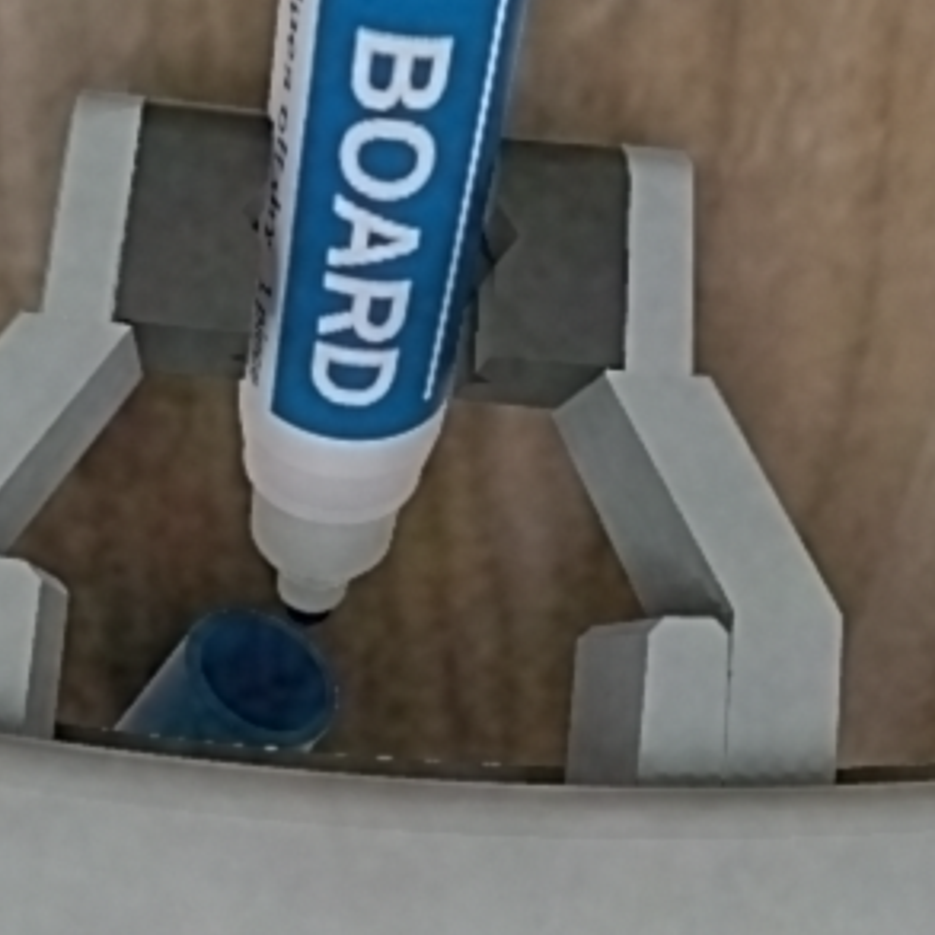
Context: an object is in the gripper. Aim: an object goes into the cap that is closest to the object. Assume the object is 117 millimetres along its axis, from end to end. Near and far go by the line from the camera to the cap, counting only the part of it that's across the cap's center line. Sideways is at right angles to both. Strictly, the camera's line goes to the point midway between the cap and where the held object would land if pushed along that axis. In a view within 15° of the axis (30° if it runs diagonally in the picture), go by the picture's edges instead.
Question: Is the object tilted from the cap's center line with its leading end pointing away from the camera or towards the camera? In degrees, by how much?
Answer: away, 14°
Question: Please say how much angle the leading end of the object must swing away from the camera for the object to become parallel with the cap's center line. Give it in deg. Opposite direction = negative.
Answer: -14
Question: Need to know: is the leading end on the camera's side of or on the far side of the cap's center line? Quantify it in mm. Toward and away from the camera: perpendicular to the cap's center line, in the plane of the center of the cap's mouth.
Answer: camera's side, 1.9 mm
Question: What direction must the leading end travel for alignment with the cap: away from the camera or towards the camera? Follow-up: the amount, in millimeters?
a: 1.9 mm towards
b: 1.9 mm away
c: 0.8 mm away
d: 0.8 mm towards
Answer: b
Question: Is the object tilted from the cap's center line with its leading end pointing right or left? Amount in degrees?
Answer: right, 18°
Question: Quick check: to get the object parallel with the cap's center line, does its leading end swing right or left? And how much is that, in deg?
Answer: left, 18°
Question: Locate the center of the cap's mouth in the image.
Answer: [263, 674]
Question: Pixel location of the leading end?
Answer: [304, 625]
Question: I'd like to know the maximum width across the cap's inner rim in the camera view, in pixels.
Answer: 140 px
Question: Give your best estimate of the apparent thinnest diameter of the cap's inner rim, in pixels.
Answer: 95 px
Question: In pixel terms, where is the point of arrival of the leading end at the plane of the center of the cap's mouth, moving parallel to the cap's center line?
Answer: [255, 684]
